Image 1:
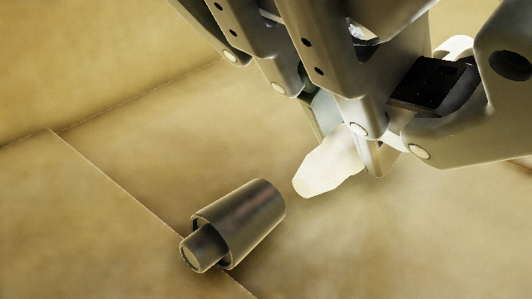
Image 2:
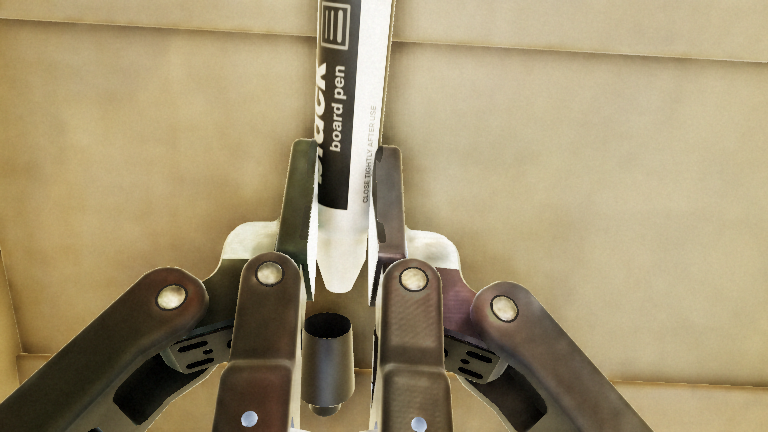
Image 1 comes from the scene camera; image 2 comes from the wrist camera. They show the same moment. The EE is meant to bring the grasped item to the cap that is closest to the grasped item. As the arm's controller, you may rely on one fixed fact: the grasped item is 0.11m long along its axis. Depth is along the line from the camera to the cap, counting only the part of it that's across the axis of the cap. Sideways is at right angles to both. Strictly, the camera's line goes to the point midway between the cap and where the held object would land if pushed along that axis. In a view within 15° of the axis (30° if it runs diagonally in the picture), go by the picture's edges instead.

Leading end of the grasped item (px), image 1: (301, 187)
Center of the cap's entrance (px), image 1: (267, 199)
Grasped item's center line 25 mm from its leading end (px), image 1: (348, 148)
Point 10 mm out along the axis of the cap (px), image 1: (288, 183)
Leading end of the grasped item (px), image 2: (338, 285)
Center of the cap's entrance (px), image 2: (327, 325)
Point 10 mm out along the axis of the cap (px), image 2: (328, 296)
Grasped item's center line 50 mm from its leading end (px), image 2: (349, 120)
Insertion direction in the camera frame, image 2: [-0.06, 0.94, 0.35]
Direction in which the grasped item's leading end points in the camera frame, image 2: [-0.09, 0.91, 0.41]
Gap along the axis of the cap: 13 mm
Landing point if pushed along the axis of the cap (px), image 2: (337, 322)
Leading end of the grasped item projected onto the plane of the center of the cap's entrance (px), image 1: (274, 209)

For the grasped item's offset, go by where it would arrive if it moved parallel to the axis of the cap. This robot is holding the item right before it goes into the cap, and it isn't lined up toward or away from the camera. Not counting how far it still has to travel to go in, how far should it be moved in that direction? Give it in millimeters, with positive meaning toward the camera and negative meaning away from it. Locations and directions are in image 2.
+2 mm

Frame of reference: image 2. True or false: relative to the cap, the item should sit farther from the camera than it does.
False

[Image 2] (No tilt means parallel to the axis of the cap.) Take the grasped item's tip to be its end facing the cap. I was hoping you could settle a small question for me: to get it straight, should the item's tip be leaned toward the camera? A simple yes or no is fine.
Yes

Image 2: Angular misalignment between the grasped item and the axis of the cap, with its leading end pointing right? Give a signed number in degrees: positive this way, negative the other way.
-1

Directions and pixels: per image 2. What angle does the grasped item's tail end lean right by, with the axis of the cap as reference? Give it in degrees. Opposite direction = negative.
1

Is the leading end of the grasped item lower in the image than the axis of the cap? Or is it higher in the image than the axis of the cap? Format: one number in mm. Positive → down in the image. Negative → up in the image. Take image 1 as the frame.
4

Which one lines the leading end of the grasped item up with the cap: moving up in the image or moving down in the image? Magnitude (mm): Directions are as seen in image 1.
Up, 4 mm
